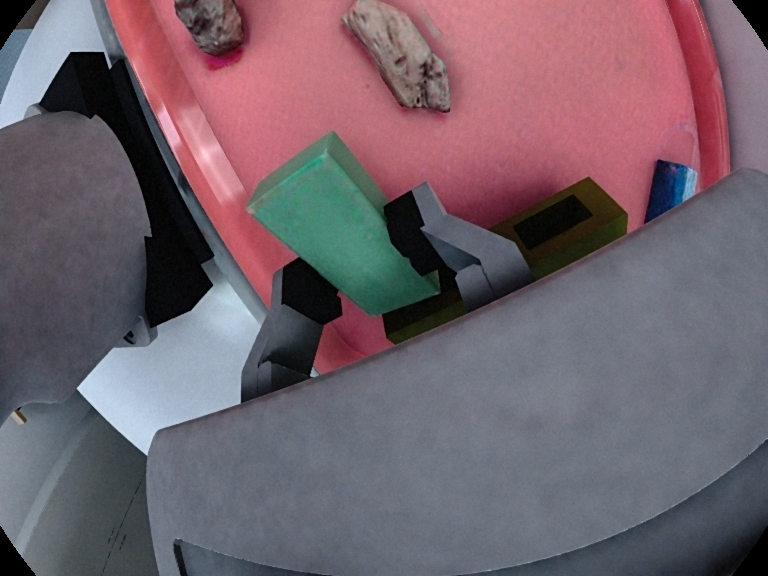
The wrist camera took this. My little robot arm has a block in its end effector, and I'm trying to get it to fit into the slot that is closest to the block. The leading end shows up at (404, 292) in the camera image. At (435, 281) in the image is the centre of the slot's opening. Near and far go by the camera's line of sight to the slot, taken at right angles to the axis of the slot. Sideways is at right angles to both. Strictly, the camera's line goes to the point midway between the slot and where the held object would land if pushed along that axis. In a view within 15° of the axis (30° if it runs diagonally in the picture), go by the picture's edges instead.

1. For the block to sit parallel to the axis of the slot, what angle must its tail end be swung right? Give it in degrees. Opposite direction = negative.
0
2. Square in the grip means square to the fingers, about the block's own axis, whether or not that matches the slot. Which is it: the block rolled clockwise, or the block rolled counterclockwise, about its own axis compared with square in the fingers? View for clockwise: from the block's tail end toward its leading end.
Clockwise
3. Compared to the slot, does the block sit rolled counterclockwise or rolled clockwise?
Clockwise
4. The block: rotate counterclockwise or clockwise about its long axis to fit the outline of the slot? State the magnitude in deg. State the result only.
9° counterclockwise
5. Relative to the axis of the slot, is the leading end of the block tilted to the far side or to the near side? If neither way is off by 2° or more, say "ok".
ok
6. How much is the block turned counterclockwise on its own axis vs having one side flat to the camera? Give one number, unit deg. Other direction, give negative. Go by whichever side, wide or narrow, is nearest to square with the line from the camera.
-31
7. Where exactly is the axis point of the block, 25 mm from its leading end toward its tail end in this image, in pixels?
(366, 252)
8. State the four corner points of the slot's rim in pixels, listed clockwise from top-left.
(399, 285), (463, 251), (475, 277), (405, 312)
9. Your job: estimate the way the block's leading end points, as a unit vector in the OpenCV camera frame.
[0.52, 0.52, 0.67]
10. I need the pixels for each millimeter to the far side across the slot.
1.9
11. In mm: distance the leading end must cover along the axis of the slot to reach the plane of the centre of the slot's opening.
7.5 mm
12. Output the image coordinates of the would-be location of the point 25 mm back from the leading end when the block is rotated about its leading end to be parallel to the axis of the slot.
(366, 252)
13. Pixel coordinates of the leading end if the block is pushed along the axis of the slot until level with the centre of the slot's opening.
(413, 302)
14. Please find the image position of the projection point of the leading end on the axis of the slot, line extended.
(427, 270)
